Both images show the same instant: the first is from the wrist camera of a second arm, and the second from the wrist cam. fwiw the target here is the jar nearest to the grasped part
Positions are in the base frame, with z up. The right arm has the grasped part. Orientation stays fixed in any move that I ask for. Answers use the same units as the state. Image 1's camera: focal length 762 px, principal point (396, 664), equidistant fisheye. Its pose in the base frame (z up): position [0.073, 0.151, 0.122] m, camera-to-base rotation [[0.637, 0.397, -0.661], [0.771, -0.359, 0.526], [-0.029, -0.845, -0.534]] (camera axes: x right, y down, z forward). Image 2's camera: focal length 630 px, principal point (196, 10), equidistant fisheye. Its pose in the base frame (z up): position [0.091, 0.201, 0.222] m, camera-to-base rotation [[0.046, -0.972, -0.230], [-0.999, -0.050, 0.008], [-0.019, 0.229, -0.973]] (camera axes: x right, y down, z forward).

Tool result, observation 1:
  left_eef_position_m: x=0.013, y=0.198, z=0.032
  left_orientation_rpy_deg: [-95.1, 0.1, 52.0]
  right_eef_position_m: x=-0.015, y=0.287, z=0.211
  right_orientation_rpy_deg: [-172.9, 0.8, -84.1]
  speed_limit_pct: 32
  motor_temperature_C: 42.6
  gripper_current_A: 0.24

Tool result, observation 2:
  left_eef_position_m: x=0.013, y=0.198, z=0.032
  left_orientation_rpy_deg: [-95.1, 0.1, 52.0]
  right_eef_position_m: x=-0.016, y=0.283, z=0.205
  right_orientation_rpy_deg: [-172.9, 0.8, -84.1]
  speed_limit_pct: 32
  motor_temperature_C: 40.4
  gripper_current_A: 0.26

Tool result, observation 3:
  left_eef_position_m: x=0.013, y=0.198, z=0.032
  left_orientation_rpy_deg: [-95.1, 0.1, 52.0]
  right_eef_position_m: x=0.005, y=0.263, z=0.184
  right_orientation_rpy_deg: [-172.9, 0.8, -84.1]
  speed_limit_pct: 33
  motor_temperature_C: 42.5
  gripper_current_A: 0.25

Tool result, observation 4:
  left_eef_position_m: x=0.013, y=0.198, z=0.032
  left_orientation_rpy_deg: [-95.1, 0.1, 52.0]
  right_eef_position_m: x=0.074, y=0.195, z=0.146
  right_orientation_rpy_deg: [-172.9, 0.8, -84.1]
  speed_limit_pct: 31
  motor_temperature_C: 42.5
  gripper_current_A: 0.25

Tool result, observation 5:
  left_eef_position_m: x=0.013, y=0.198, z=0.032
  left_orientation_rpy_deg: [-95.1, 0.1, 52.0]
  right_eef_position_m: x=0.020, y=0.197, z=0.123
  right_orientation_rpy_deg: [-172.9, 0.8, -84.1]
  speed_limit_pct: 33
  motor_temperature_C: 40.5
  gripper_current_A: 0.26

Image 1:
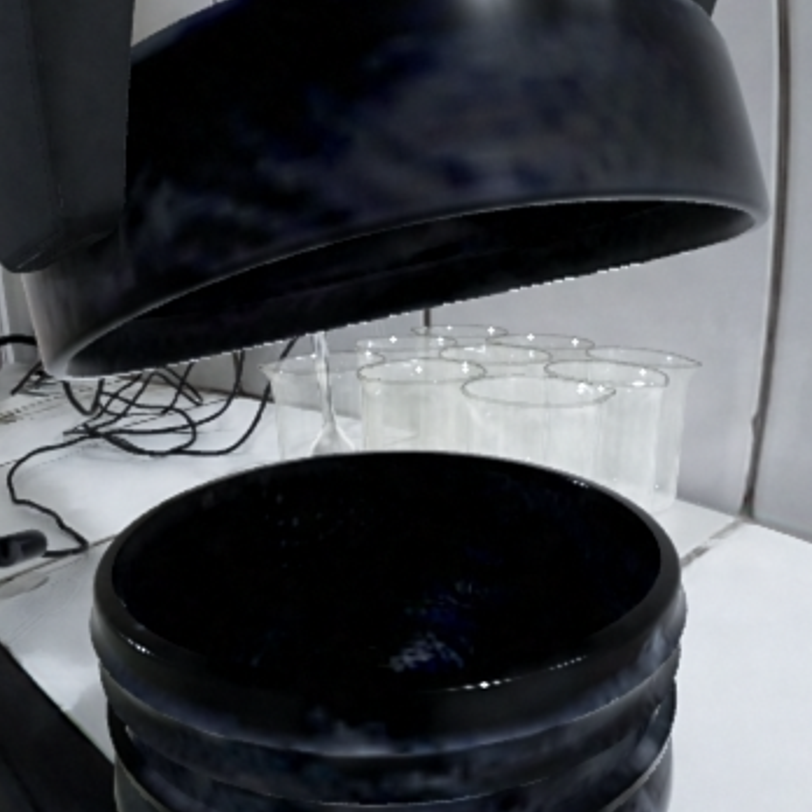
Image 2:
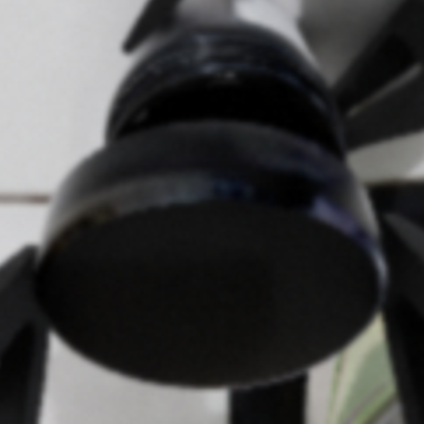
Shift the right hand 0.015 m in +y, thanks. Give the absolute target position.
x=0.020, y=0.212, z=0.123
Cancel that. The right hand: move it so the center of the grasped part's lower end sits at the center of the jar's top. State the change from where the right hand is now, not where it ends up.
x=0.000, y=-0.004, z=-0.023
